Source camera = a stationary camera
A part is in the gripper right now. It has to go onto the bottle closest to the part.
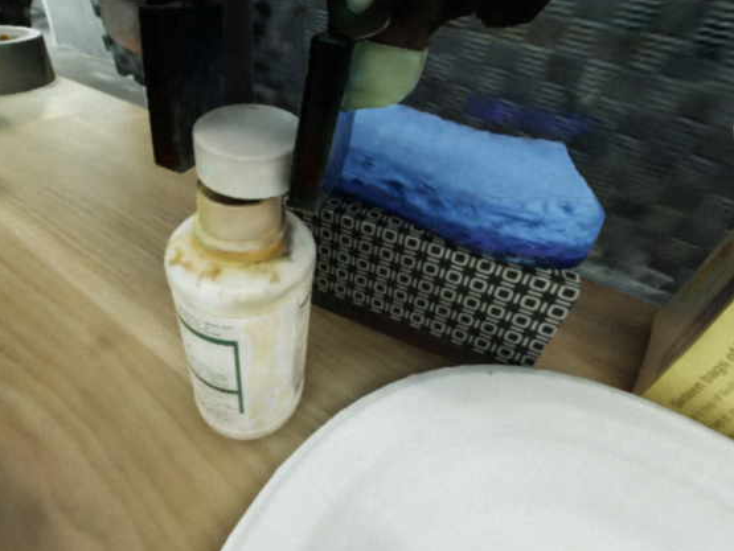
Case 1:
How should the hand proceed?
Swing the part's top 5° away from the viewer, pivoting on its lower end. Move the part 4 mm to the left and 1 mm toward the viewer. Then push it straight on.
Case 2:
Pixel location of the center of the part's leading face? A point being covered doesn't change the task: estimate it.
[252, 166]
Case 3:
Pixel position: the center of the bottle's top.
[238, 183]
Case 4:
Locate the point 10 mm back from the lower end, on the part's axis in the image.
[252, 131]
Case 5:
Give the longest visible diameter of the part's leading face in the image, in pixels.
110 px
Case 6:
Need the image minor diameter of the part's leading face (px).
61 px
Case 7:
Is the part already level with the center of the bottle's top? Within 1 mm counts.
No
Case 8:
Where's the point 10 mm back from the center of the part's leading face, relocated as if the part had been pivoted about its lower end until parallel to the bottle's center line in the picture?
[251, 129]
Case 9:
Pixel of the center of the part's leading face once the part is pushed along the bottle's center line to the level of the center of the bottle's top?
[253, 180]
